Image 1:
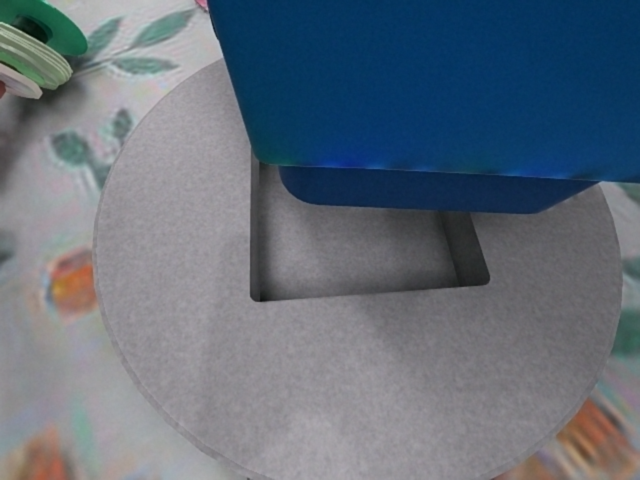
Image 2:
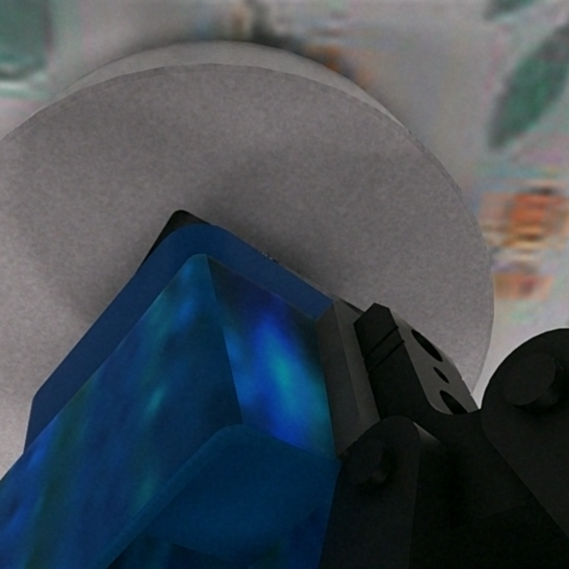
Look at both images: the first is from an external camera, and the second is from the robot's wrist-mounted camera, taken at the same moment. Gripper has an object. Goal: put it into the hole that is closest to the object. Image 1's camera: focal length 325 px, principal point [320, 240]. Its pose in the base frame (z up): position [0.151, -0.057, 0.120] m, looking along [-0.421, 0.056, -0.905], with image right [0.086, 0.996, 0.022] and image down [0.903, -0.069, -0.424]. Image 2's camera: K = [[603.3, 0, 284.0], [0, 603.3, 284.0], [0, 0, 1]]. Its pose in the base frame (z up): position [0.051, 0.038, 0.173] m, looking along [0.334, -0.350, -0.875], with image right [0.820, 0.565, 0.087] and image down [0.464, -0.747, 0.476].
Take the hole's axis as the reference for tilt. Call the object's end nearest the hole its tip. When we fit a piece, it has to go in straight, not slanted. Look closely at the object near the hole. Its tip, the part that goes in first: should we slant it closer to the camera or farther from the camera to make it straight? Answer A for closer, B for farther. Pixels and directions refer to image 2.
B
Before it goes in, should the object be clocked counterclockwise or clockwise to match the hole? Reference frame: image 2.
counterclockwise
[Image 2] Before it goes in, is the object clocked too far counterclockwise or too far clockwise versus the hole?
clockwise
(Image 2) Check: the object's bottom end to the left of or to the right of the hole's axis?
Left
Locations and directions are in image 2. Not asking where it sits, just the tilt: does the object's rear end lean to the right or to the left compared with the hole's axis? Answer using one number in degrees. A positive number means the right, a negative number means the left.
7.8
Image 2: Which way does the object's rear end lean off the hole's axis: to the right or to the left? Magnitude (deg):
Right, 7.8 degrees
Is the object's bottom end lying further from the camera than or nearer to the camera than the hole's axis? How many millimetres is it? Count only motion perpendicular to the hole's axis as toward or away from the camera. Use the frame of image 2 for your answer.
Nearer, 13.3 mm
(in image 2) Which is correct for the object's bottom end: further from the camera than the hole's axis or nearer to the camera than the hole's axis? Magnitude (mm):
Nearer, 13.3 mm
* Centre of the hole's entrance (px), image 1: [357, 189]
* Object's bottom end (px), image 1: [415, 88]
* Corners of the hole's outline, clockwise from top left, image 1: [250, 115], [435, 107], [492, 284], [249, 303]
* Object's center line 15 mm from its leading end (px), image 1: [441, 27]
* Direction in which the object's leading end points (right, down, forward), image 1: [-0.03, 0.27, 0.96]
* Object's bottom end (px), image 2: [217, 379]
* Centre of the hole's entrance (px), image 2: [222, 355]
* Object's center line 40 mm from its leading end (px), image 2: [249, 549]
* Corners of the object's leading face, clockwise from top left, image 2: [190, 205], [401, 344], [236, 498], [15, 416]
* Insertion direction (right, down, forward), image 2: [-0.09, -0.48, 0.87]
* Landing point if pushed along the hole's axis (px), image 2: [218, 312]
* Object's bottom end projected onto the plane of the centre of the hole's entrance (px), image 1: [389, 165]
